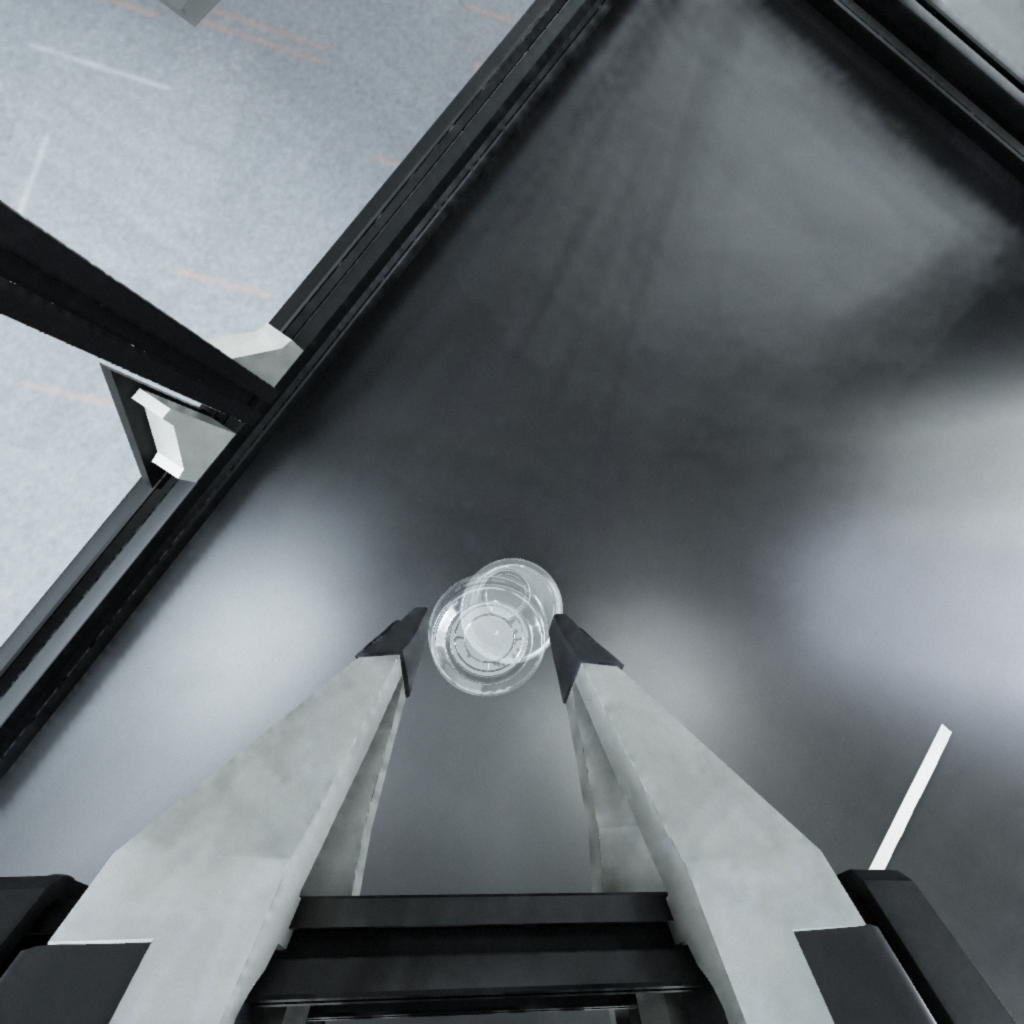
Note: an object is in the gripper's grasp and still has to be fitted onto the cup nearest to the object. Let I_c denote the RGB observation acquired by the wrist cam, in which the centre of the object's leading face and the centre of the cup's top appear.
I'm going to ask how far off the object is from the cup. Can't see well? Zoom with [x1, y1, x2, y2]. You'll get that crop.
[370, 500, 630, 760]
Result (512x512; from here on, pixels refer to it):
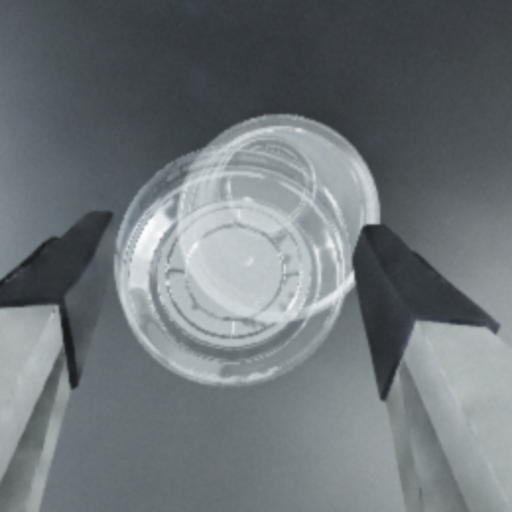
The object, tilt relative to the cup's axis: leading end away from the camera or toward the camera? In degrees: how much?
Toward, 6.2°
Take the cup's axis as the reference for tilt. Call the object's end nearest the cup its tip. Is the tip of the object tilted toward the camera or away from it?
toward
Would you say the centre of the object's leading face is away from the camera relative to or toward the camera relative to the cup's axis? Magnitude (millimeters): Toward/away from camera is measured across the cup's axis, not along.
Away, 4.2 mm
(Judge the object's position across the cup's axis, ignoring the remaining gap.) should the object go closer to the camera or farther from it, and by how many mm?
closer to the camera, 4.2 mm
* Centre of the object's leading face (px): (234, 261)
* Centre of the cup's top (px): (280, 218)
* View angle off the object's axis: 24.1°
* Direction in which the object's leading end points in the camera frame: [-0.07, -0.07, 0.99]
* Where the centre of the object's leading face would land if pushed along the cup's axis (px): (233, 251)
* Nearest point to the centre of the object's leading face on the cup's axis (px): (283, 227)
